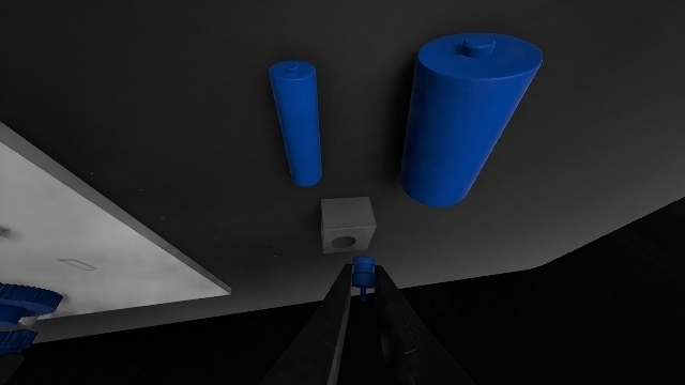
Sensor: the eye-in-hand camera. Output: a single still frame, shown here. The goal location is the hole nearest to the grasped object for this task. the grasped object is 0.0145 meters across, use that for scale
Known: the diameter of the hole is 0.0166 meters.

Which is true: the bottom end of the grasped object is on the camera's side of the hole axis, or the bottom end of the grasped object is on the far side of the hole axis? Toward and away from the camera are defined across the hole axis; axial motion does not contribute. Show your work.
Leading end at (363, 259), hole at (343, 242)
Gap along the axis ≈ 14.4 mm
Pushed straight in, it lands at (359, 237)
Its miss has a component of 2.6 px towards the camera
Scale that way ≈ 0.69 px/mm
Offset = 2.6 / 0.69 = 3.8 mm
Final answer: Camera's side

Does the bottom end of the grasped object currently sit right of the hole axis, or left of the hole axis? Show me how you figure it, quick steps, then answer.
Leading end at (363, 259), hole at (343, 242)
Gap along the axis ≈ 14.4 mm
Pushed straight in, it lands at (359, 237)
Its miss has a component of 16.5 px right
Scale that way ≈ 1.56 px/mm
Offset = 16.5 / 1.56 = 10.6 mm
Final answer: Right

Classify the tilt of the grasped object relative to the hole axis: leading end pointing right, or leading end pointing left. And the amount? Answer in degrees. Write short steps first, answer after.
Leading end at (363, 259)
20 mm back along its center line: (362, 296)
If it were straight, that would be at (370, 295)
The difference has a component of 7.9 px left
At about 1.86 px/mm, that's 7.9 / 1.86 = 4.2 mm
Its rear end leans asin(4.2 / 20) = 12° that way, so its leading end points right
Final answer: 12° right

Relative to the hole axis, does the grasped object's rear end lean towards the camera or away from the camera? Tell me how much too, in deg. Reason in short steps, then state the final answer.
If it were straight, the grasped object would be seen about 70° from end-on
It's seen about 77° from end-on
Its rear end leans 77 - 70 = 7° away from the camera, so its leading end points towards the camera
Final answer: 7° away

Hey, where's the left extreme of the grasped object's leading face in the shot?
(351, 258)

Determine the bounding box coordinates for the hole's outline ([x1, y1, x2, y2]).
[330, 236, 356, 248]

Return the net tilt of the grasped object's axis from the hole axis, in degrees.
14
